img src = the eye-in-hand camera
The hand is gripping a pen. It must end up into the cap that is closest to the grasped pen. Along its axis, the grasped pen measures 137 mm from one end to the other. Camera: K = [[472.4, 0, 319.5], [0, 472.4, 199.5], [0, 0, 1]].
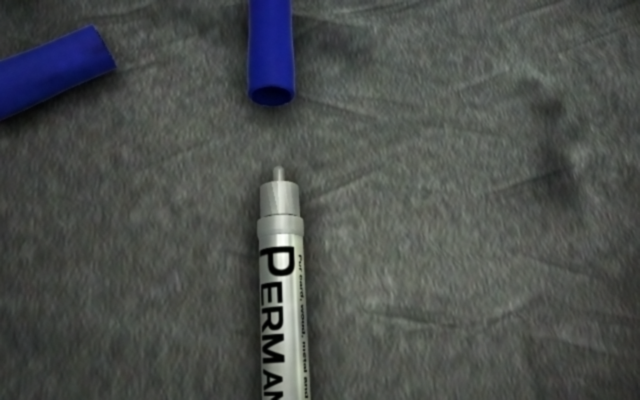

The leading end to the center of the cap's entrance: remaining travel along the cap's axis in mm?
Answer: 26.0 mm

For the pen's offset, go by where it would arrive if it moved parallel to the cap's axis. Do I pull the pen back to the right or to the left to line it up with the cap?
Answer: left

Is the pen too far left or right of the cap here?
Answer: right

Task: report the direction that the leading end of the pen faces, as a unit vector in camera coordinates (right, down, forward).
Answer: [-0.06, -0.95, 0.31]

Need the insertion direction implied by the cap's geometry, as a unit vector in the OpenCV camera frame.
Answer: [-0.04, -0.96, 0.26]

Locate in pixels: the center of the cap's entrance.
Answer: x=271, y=96

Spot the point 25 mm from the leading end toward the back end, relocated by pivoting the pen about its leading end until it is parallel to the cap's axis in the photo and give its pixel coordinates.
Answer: x=279, y=238

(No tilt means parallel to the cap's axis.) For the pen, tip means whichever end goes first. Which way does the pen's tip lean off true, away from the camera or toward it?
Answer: Away

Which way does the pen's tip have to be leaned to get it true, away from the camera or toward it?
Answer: Toward

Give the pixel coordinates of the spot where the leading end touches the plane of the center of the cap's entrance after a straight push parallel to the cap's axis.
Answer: x=277, y=96

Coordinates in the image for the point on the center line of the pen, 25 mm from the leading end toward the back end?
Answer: x=281, y=238

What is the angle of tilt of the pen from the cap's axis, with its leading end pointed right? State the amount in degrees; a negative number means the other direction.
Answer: -1

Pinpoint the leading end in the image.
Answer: x=278, y=166
